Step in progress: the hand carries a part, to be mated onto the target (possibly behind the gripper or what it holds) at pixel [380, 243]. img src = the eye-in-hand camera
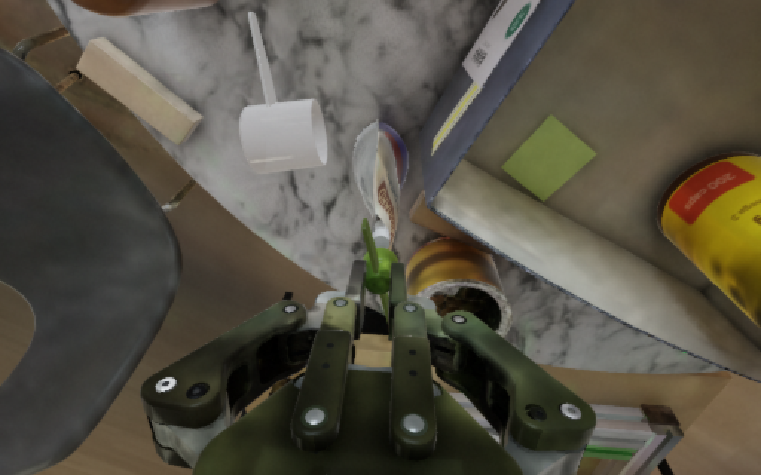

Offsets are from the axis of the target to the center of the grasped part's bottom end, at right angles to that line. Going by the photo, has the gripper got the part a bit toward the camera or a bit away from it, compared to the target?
A bit away from the camera, 4.5 mm.
